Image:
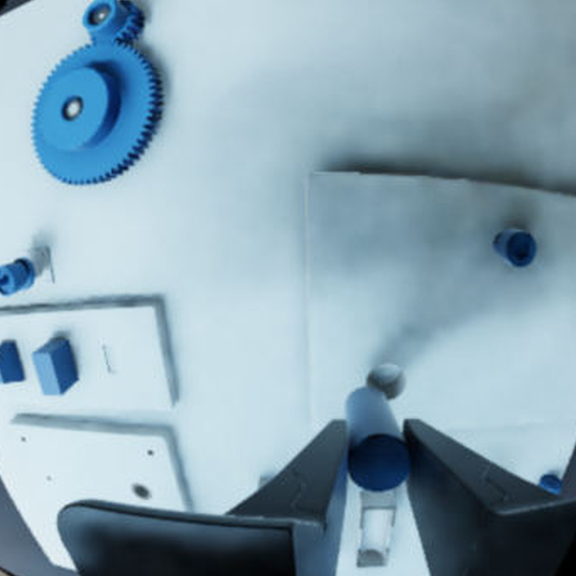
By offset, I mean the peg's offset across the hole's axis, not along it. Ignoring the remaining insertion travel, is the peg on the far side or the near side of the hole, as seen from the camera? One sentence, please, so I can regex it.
It is on the near side.
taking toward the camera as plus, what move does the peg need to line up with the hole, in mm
-3 mm
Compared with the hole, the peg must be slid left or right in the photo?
Right
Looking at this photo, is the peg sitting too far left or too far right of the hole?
It's sitting too far left.
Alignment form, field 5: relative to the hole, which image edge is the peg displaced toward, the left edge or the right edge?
Left edge
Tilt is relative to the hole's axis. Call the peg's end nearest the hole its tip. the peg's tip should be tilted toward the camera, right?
yes
